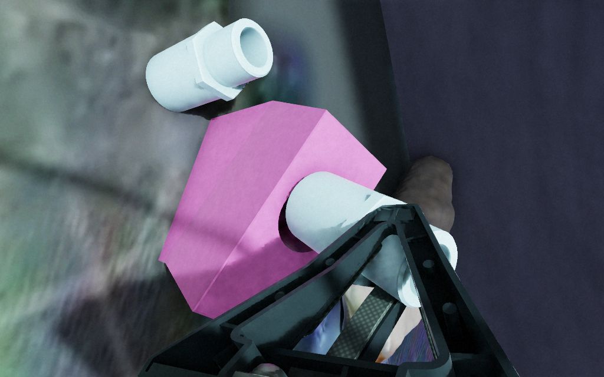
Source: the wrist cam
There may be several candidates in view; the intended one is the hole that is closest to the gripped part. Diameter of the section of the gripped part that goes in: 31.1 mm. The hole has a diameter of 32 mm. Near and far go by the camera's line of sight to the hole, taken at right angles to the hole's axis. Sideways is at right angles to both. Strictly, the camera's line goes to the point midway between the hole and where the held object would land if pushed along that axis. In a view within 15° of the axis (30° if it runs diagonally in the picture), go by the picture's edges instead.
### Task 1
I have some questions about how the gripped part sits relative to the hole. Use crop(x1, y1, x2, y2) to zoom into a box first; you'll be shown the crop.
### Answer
crop(240, 120, 460, 340)
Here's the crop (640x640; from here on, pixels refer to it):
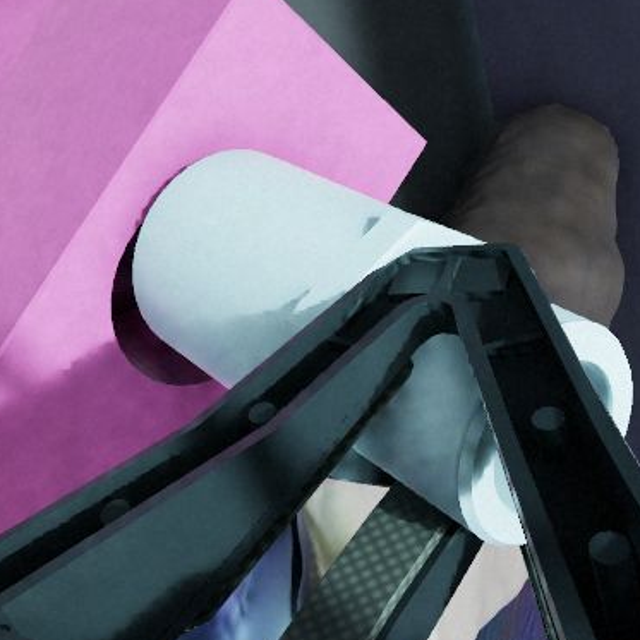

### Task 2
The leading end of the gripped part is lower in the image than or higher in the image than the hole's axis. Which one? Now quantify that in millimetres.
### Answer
Higher, 6 mm

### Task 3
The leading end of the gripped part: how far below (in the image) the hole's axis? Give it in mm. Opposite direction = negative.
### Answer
-6

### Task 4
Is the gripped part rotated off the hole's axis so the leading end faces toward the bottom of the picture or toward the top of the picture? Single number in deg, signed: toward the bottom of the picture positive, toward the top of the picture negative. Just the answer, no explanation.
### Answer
-1

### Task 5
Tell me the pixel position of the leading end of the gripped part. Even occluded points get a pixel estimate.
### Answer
[223, 252]

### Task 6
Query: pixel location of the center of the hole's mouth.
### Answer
[205, 285]

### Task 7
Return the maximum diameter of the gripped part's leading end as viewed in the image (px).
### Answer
213 px

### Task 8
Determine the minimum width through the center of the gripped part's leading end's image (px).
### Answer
165 px

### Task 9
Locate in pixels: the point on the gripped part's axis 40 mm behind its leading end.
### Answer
[413, 359]

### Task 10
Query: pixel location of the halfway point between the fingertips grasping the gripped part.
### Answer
[490, 359]

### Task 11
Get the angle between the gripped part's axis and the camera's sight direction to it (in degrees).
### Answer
40°

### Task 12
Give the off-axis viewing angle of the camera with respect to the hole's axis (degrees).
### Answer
39°

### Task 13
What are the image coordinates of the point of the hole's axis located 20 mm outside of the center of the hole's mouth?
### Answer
[286, 334]

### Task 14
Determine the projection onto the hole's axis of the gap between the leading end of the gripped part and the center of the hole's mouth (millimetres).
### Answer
2 mm

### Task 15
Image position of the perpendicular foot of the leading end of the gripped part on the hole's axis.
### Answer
[214, 290]

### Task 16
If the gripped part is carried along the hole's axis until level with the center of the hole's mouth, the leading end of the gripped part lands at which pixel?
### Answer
[215, 247]

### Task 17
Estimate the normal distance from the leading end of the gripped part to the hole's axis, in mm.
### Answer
6 mm
